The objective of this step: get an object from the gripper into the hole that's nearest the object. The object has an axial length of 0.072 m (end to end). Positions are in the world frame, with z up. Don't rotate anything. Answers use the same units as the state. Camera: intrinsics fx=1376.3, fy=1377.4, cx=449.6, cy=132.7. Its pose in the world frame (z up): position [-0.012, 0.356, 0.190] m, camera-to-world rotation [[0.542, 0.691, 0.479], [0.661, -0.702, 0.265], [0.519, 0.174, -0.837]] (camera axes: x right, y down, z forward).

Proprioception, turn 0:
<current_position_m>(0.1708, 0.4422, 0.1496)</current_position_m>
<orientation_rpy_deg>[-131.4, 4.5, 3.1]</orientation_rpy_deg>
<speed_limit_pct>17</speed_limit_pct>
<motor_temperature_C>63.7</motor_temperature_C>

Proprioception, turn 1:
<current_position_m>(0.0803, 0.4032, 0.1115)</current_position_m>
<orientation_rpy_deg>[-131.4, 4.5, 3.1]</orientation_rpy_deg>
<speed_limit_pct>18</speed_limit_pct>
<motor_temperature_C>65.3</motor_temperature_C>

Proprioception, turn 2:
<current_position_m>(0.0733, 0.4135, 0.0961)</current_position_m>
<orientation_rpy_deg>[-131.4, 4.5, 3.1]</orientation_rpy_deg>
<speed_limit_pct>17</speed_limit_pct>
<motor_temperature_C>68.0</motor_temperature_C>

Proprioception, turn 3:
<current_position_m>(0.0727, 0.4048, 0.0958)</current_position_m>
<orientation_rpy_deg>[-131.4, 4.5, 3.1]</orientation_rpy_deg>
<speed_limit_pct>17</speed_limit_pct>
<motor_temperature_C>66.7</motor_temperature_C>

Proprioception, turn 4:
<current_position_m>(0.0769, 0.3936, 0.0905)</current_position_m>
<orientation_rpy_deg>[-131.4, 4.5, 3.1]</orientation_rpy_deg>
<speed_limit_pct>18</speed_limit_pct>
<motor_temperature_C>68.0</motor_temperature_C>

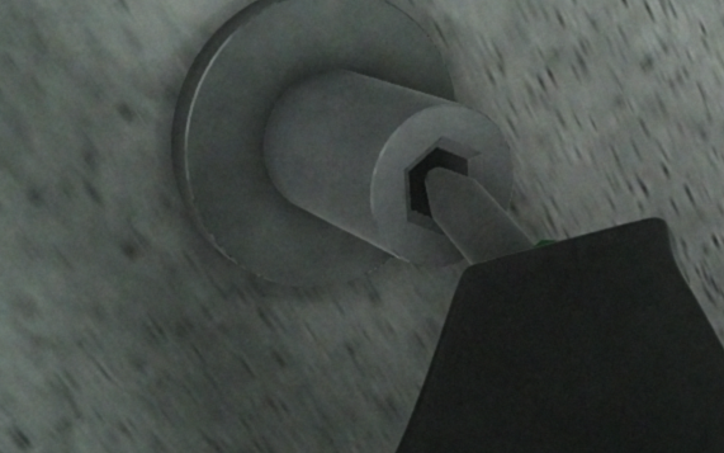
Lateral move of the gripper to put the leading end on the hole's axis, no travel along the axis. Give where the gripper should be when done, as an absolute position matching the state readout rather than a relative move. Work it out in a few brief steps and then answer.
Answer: Now at (0.0769, 0.3936, 0.0905)
Move by (0.0057, 0.0019, 0.0000)
x: 0.0769 + 0.0057 = 0.0826
y: 0.3936 + 0.0019 = 0.3955
z: 0.0905 + 0.0000 = 0.0905
Final answer: (0.0826, 0.3955, 0.0905)
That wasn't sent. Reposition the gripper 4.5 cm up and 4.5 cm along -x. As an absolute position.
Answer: (0.0319, 0.3936, 0.1355)
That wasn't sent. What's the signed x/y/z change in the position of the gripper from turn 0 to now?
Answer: (-0.0939, -0.0486, -0.0591)
